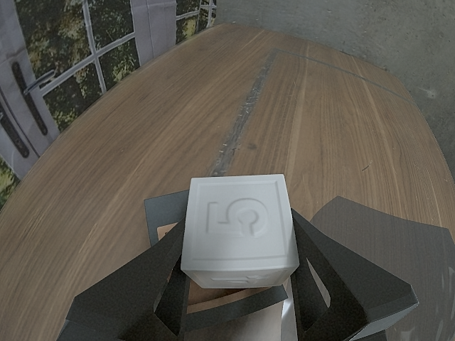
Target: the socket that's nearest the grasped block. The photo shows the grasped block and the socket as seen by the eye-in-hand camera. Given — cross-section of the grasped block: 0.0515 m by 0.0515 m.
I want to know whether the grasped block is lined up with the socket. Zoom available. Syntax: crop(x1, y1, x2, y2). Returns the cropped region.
crop(130, 101, 370, 341)
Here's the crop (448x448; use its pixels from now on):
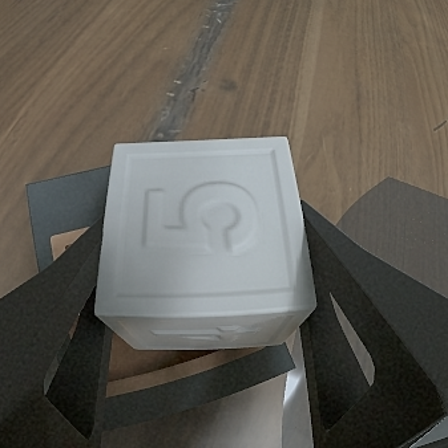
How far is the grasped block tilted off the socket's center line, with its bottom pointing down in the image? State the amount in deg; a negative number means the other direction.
3
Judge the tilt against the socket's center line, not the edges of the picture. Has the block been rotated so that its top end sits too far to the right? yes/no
no
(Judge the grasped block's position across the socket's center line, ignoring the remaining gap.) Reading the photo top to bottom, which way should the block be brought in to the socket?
Toward the bottom
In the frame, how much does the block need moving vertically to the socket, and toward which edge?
2.9 mm, toward the bottom edge
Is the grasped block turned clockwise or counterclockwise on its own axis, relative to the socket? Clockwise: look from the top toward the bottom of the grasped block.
clockwise
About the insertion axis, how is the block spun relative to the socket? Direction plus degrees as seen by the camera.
CW 18°
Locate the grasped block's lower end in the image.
(206, 282)
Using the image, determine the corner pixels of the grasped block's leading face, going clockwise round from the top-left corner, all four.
(140, 222), (268, 217), (282, 345), (133, 349)
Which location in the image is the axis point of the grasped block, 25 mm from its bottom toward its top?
(205, 256)
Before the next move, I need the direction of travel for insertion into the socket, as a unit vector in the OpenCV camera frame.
[-0.06, 0.61, 0.79]
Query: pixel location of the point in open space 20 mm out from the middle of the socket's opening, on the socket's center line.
(151, 280)
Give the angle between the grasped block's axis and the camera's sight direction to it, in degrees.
19
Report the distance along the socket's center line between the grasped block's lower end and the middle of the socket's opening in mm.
Hard to tell from nearly end-on: roughly 3 to 19 mm. A side view would settle it.
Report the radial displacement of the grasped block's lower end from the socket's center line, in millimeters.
19.8
